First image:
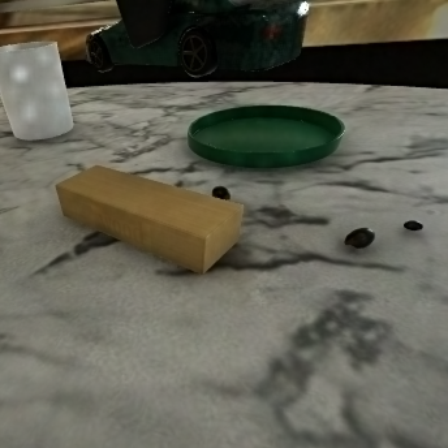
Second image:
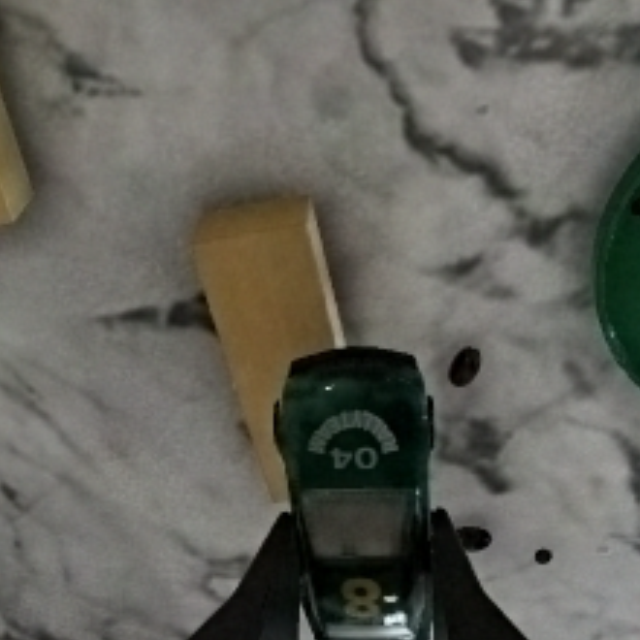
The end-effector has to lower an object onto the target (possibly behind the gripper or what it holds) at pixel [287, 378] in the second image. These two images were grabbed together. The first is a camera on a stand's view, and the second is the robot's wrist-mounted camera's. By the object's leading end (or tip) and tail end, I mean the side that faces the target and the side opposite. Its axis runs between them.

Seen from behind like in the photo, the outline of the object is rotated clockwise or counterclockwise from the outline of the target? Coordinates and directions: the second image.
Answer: clockwise
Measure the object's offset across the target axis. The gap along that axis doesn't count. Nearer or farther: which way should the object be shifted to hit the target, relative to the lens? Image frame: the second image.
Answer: Farther
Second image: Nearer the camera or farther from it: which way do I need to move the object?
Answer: Farther from it.
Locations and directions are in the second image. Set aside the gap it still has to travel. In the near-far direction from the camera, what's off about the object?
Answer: It's too near the camera.
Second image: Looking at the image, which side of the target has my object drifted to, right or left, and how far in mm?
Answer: Right, 17 mm
